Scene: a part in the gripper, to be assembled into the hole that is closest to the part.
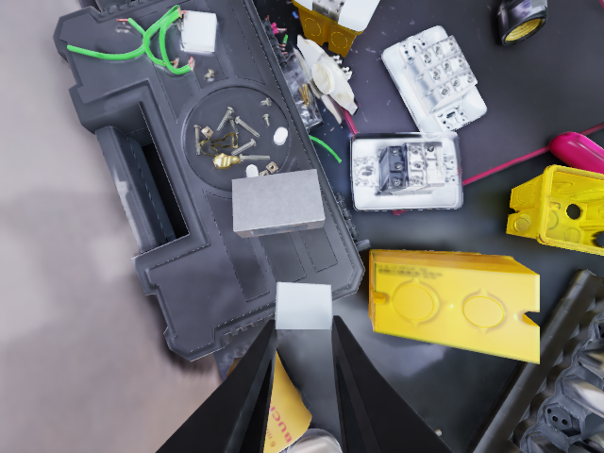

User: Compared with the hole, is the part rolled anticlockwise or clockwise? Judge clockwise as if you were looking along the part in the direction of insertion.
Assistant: clockwise
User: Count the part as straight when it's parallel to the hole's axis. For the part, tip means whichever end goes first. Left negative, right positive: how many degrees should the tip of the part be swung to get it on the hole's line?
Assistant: -8°
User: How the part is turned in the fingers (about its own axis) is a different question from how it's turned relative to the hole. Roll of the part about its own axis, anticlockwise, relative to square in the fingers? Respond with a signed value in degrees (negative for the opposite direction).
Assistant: -15
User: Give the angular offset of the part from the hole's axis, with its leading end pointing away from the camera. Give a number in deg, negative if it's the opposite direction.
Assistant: +9
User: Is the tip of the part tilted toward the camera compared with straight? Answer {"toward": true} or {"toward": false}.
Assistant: {"toward": false}
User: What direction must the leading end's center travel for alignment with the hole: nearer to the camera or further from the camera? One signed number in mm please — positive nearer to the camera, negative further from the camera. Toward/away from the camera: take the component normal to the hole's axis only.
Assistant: -3
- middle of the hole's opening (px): [279, 229]
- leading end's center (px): [304, 283]
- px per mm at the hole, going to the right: 1.8
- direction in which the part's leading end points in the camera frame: [0.01, -0.90, 0.44]
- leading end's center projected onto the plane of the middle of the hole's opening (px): [297, 226]
